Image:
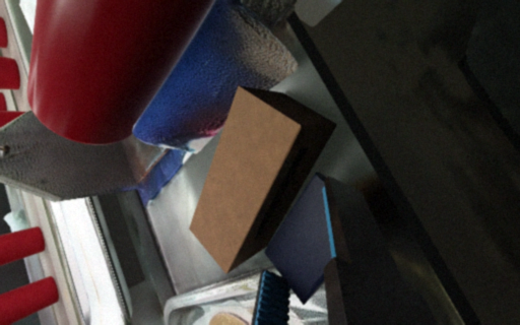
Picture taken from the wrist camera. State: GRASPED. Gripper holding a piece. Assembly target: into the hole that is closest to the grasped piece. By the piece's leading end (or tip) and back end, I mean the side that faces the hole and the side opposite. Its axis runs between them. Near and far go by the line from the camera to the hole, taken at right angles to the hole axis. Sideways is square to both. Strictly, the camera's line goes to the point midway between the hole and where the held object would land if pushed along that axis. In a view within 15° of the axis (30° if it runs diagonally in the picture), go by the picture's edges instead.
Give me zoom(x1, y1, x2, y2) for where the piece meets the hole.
zoom(190, 100, 400, 310)
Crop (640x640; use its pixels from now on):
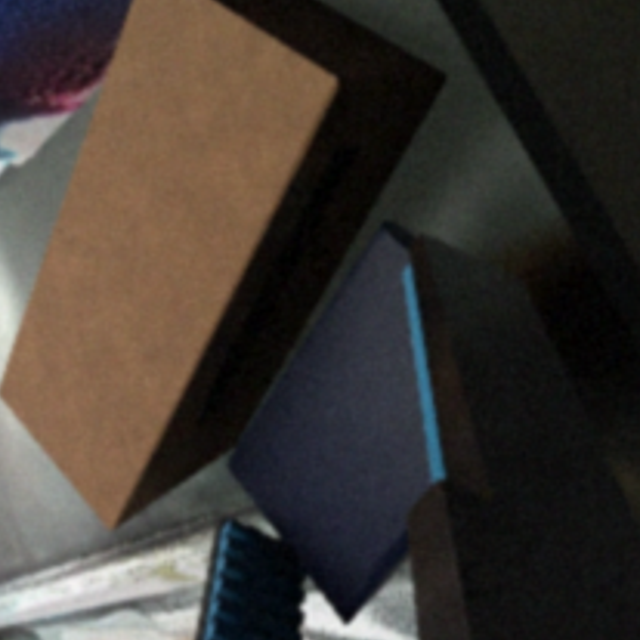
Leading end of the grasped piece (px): (297, 354)
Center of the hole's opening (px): (265, 303)
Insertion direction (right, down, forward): [-0.69, -0.56, 0.45]
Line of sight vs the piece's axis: 71 deg
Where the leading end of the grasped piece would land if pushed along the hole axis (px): (263, 324)
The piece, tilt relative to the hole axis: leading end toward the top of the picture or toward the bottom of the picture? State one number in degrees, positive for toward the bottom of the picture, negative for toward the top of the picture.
-6
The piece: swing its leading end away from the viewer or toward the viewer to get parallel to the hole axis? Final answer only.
Toward
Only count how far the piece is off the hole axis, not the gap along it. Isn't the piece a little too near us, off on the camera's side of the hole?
No
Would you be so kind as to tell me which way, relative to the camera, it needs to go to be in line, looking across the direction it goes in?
Toward the camera
